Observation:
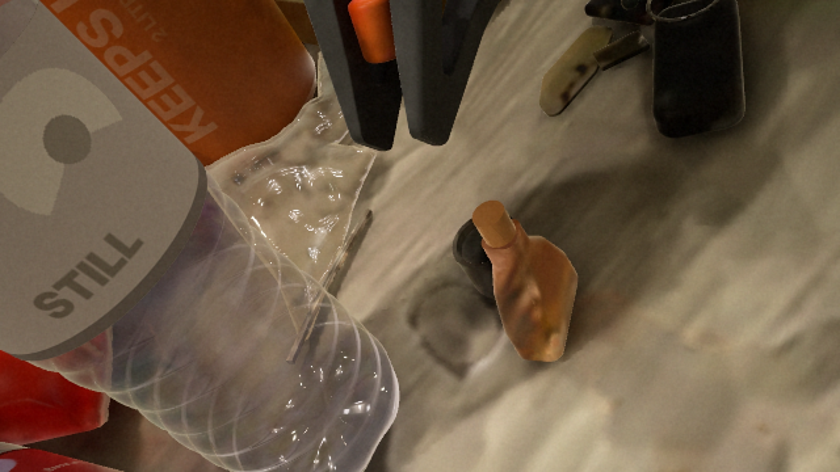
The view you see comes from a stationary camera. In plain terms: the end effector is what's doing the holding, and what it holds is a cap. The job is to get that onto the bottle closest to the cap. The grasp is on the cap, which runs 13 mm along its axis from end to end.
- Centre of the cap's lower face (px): [391, 53]
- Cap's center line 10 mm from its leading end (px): [377, 10]
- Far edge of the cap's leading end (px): [386, 48]
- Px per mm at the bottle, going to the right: 3.7
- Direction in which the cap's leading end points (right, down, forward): [0.29, 0.81, 0.51]
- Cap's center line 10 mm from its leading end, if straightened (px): [369, 17]
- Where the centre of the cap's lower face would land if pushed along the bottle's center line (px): [477, 194]

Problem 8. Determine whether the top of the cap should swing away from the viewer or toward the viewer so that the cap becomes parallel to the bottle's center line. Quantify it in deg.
12° toward

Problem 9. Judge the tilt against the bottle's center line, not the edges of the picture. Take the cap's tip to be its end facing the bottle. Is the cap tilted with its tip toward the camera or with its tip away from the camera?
It's tilted 12° with its tip toward the camera.

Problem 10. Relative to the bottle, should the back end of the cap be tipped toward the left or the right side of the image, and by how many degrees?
Toward the left side, 13 degrees

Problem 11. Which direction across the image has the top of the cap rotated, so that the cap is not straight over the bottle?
Right

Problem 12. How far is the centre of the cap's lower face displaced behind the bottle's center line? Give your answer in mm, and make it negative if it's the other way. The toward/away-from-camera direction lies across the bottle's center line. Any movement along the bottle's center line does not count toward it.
9

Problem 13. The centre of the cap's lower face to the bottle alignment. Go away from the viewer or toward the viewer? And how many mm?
9 mm toward
